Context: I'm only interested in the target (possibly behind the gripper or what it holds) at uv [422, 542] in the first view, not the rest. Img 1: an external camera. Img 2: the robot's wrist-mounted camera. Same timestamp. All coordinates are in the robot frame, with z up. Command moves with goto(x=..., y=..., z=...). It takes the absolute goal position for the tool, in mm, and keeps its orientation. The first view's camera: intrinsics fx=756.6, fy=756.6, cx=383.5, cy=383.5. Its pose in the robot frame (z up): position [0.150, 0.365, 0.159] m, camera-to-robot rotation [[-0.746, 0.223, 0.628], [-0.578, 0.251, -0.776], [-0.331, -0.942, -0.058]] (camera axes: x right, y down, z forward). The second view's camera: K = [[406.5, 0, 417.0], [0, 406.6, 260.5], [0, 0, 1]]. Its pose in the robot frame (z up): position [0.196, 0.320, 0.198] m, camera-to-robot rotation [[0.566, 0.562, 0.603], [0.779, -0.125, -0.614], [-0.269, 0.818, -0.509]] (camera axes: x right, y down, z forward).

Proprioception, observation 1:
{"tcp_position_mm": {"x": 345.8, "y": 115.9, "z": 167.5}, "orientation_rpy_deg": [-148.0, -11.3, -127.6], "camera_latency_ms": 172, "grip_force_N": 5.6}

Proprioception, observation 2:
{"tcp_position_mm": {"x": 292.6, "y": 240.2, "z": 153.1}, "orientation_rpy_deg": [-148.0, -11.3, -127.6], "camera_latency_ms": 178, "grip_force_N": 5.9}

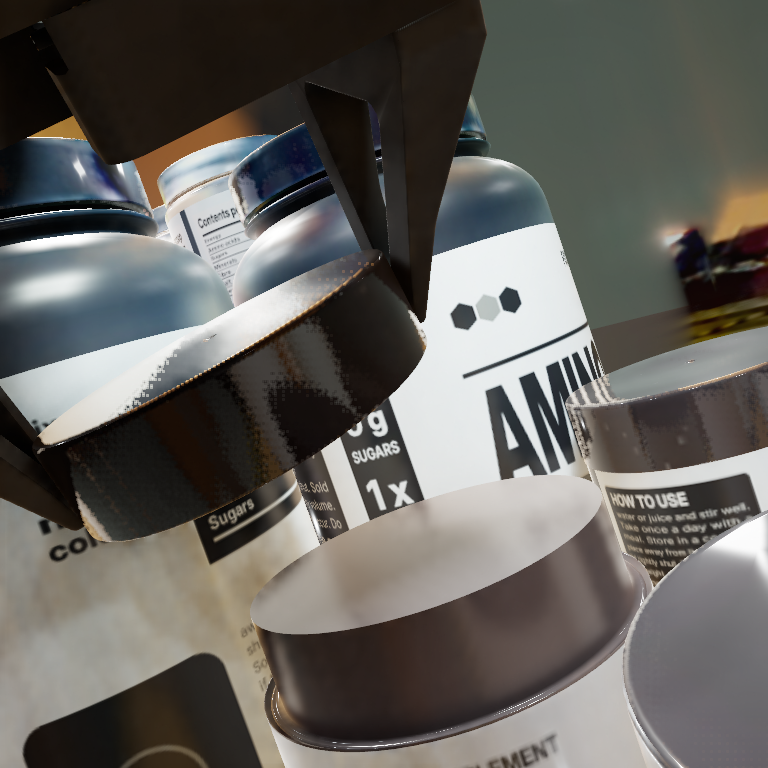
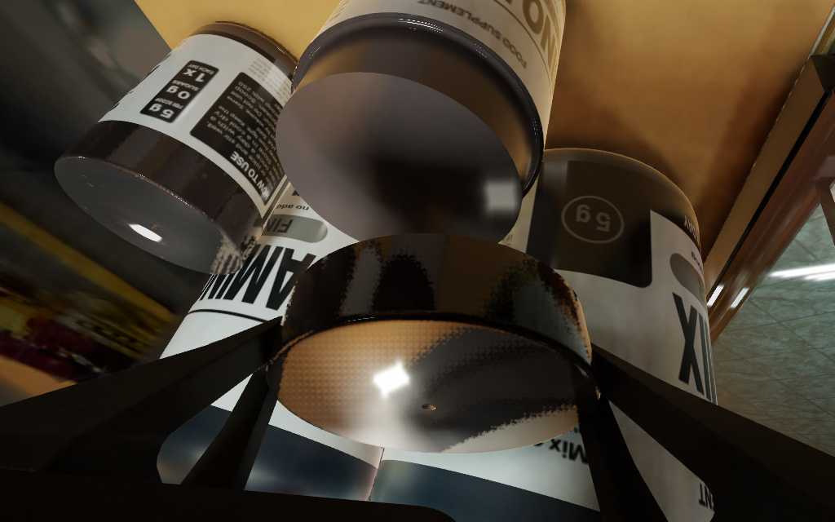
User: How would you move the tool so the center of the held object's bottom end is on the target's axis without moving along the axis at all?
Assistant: goto(x=261.3, y=234.1, z=153.1)
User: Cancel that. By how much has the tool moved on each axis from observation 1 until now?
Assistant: {"x": -53.2, "y": 124.3, "z": -14.4}
